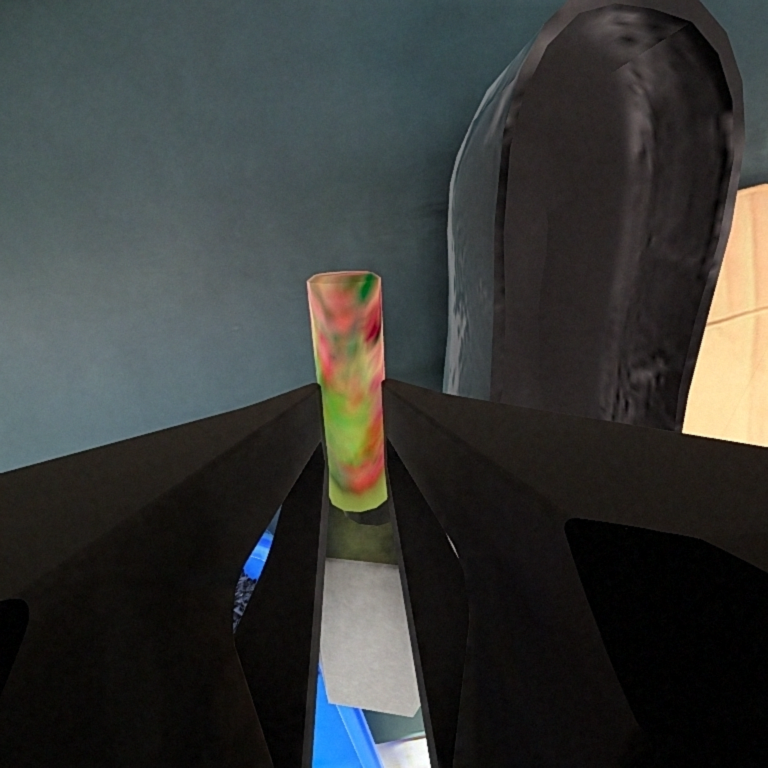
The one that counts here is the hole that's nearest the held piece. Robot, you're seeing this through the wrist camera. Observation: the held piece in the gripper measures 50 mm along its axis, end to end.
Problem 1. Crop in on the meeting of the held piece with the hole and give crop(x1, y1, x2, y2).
crop(200, 280, 520, 600)
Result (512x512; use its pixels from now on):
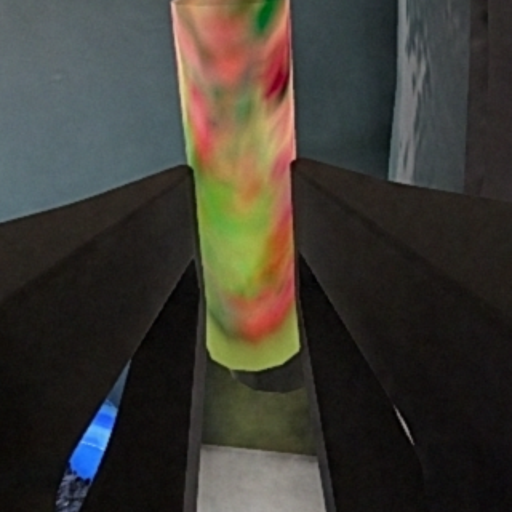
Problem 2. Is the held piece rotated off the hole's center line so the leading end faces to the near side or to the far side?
Near side
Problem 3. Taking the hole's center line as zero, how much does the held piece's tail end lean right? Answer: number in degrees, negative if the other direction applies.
0
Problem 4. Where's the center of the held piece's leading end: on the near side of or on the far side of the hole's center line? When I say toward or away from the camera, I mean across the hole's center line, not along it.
Near side
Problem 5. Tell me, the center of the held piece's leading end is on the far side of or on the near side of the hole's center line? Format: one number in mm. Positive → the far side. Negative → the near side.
-1.8
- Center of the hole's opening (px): (280, 353)
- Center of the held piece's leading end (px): (255, 345)
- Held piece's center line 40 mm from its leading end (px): (235, 73)
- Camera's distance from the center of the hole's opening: 10.0 cm
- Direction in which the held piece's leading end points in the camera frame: [0.04, 0.94, 0.35]
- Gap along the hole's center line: 3.3 mm
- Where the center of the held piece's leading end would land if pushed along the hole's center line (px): (256, 363)
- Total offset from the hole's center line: 4.0 mm
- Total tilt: 3°
